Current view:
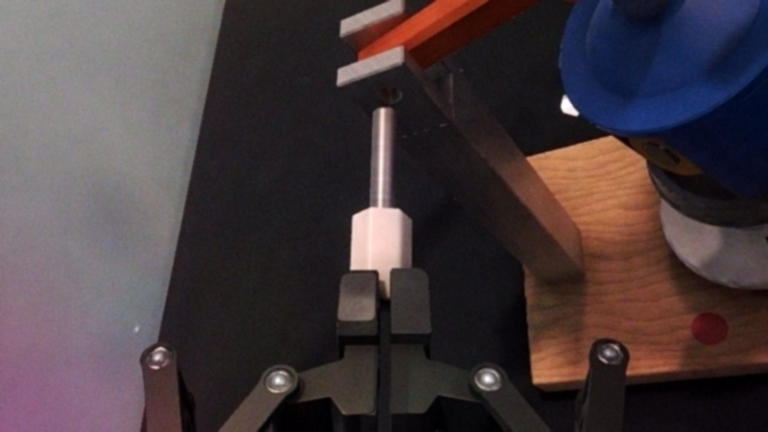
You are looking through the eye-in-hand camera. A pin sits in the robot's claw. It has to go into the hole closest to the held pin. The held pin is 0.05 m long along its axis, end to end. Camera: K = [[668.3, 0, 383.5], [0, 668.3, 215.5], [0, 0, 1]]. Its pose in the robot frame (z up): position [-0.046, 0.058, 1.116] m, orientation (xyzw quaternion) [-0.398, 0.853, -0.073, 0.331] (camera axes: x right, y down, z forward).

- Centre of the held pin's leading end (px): (385, 110)
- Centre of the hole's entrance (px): (388, 95)
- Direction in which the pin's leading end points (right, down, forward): [0.02, -0.94, 0.33]
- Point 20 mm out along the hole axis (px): (386, 160)
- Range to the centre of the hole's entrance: 18.0 cm
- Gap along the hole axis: 8.6 mm
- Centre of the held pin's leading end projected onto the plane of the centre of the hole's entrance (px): (385, 82)
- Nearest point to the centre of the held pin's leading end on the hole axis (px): (387, 122)

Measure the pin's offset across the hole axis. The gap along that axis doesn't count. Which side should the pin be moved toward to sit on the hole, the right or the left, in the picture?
right

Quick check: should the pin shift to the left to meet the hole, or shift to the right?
It should shift to the right.

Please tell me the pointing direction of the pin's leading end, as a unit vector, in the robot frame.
[0.79, -0.61, 0.10]

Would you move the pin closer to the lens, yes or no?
No

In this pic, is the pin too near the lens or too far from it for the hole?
Too near

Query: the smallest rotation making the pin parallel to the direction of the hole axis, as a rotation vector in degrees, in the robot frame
[3, 5, 3]

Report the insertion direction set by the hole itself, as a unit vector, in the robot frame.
[0.83, -0.56, 0.00]

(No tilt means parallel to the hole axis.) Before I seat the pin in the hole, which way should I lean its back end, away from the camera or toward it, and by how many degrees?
Toward the camera, by 7 degrees.

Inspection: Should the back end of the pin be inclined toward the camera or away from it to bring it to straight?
The back end should be inclined 7° toward the camera.
